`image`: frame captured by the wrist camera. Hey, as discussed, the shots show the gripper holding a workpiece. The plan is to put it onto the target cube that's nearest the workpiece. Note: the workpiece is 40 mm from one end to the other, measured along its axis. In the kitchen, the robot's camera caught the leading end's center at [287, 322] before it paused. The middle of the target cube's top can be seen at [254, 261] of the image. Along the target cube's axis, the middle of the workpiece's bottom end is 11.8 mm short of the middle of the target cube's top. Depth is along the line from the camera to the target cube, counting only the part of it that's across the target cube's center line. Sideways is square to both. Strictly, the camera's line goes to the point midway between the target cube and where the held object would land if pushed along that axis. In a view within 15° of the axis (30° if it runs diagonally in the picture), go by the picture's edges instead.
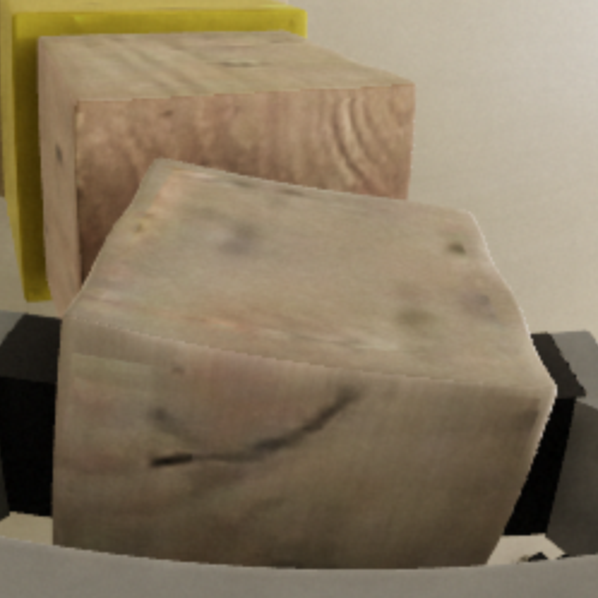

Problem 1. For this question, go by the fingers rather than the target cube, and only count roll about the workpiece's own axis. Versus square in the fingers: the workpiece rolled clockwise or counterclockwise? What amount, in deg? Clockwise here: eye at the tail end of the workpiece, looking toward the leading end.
8 degrees clockwise

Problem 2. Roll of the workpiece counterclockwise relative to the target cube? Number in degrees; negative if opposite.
-8

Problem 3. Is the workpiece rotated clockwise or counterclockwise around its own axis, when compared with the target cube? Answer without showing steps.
clockwise

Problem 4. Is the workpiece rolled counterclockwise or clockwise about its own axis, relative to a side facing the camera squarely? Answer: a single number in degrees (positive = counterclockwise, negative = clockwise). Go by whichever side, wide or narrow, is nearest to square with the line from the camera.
-7

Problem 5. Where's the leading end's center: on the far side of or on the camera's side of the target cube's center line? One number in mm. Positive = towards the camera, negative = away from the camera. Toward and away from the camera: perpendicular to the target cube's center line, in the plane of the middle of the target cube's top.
-3.2

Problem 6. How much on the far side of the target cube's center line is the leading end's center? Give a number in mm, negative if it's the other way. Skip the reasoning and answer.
3.2

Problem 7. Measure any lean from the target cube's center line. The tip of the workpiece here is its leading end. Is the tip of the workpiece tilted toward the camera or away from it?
away

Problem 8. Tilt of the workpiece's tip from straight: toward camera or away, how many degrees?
Away, 15°

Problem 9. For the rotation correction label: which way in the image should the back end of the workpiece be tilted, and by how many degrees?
Right, 20°

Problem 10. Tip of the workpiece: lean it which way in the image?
Left

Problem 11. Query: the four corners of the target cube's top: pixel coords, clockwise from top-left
[71, 98], [420, 79], [393, 374], [89, 429]

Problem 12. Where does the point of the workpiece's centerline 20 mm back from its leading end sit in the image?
[282, 412]

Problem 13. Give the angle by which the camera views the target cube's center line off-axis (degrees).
33

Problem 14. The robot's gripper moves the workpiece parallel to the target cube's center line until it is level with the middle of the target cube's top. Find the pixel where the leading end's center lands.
[255, 284]
